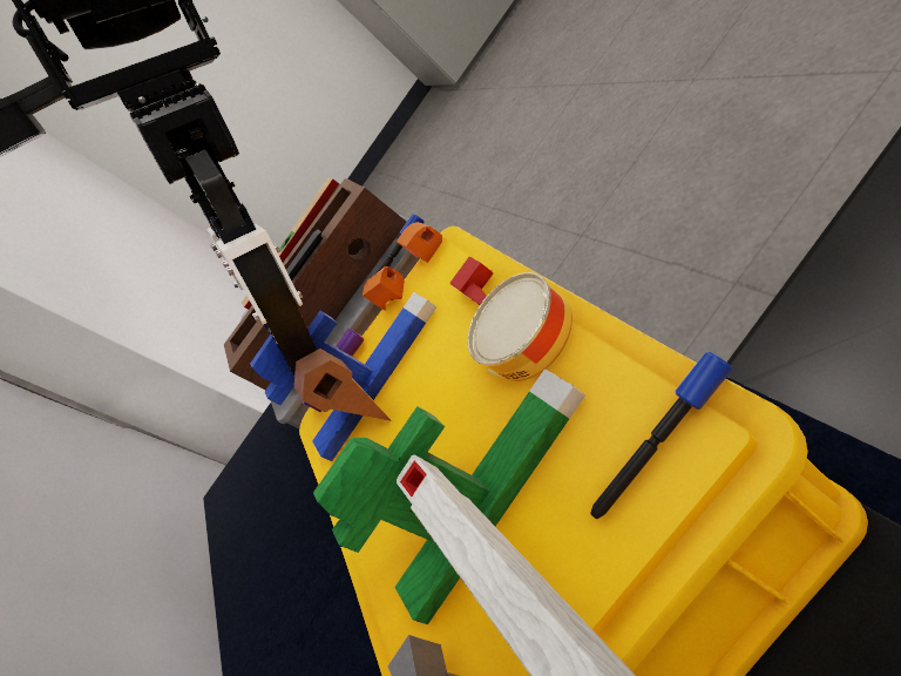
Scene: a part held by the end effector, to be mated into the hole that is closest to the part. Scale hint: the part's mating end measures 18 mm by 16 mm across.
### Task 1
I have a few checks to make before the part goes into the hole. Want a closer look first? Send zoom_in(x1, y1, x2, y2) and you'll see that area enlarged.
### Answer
zoom_in(240, 310, 510, 580)
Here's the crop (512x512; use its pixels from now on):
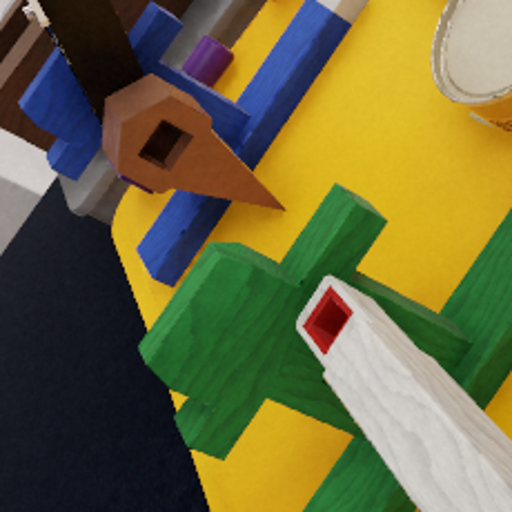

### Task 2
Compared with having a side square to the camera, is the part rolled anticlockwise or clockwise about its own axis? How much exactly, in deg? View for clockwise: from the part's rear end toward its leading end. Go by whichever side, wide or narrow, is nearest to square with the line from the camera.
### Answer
anticlockwise, 18.1°

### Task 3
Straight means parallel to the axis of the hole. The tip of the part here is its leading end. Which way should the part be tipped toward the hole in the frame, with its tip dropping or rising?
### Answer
rising

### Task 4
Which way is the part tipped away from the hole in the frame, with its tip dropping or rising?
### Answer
dropping

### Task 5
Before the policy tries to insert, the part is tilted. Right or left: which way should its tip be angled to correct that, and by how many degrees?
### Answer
Left, 3.8 degrees

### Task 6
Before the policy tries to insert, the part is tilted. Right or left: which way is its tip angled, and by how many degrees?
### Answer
Right, 3.8 degrees

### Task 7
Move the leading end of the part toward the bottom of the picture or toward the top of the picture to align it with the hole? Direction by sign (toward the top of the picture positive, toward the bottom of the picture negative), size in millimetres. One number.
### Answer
-16.1

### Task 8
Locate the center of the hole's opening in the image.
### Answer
(165, 145)

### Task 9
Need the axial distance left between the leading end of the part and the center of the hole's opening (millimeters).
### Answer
174.4 mm

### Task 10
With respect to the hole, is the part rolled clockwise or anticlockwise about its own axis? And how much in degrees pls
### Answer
clockwise, 1.2°

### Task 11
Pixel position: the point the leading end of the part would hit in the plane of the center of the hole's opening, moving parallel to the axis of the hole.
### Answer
(167, 109)

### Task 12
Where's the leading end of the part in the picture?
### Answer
(328, 306)

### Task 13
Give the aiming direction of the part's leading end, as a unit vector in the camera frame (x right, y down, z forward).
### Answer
[-0.37, -0.19, 0.91]

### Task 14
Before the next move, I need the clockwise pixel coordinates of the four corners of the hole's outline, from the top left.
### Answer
(162, 118), (193, 136), (169, 172), (137, 155)

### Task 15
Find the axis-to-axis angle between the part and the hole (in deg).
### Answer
7.6°
